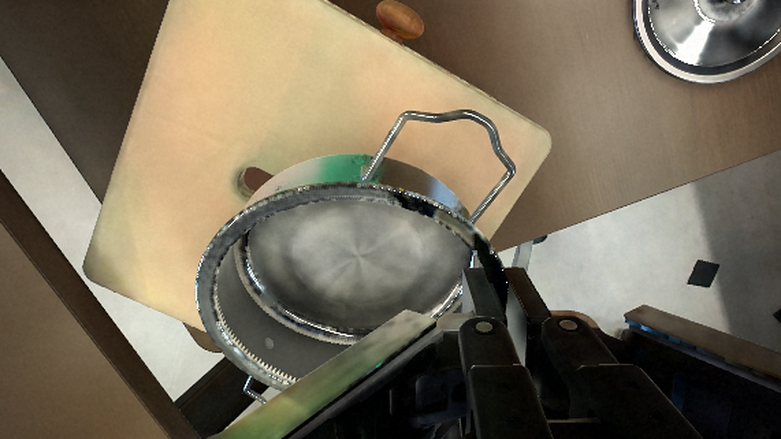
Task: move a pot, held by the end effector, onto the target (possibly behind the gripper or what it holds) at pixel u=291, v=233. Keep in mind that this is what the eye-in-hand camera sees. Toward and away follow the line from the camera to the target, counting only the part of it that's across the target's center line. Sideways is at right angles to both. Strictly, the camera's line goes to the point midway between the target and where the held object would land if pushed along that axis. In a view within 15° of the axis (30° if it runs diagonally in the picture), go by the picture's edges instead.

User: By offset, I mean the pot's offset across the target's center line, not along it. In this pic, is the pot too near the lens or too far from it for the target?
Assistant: Too near

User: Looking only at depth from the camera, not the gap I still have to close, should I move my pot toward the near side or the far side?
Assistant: Toward the far side.

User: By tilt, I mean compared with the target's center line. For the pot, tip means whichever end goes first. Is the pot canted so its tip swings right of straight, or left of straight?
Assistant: Left

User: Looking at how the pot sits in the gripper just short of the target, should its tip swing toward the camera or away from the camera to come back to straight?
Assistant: Its tip should swing 13.6° away from the camera.
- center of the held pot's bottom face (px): [358, 255]
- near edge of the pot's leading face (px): [401, 160]
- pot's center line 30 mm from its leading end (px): [353, 314]
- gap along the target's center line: 25.1 mm
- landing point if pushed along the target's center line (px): [362, 229]
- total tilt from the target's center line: 15.1 degrees
